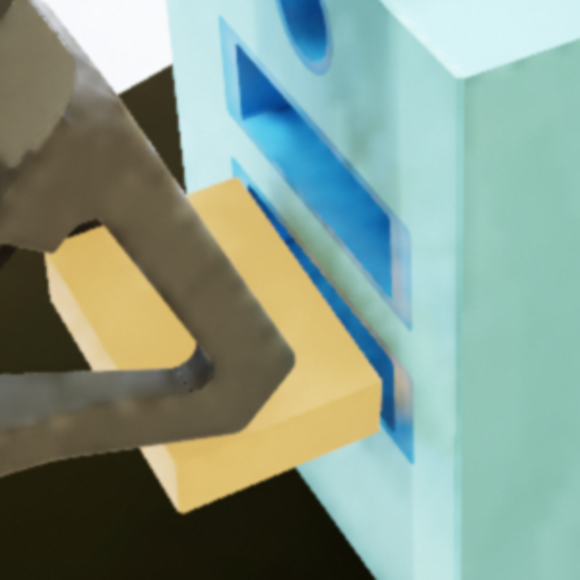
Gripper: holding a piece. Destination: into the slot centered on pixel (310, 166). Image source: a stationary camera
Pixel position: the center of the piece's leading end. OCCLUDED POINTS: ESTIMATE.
(307, 300)
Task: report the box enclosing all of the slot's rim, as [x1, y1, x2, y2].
[235, 40, 392, 301]
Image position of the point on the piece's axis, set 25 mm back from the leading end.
(162, 357)
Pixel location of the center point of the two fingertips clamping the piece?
(195, 294)
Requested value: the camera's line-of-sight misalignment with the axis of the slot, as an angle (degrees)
70°
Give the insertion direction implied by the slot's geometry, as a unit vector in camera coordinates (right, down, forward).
[0.90, -0.35, 0.28]
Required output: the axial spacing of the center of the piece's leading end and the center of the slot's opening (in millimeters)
3.9 mm
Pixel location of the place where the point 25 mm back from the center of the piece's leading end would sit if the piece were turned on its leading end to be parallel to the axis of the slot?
(161, 354)
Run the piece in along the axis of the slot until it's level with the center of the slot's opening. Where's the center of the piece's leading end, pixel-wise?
(329, 292)
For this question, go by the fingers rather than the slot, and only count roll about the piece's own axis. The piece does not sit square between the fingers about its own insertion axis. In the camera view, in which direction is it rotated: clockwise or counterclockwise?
Clockwise
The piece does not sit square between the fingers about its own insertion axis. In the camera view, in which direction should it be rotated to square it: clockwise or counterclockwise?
Counterclockwise
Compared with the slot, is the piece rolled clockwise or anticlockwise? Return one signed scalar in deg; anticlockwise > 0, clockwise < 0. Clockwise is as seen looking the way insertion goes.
-8
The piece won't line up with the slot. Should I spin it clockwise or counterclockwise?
Spin it 8° counterclockwise.
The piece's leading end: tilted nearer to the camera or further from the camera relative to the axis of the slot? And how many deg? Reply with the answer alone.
0°
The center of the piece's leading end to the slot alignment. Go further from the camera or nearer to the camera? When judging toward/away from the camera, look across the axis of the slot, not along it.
nearer
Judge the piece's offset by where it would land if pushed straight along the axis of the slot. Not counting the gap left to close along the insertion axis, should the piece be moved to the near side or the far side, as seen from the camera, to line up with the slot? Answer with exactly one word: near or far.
near
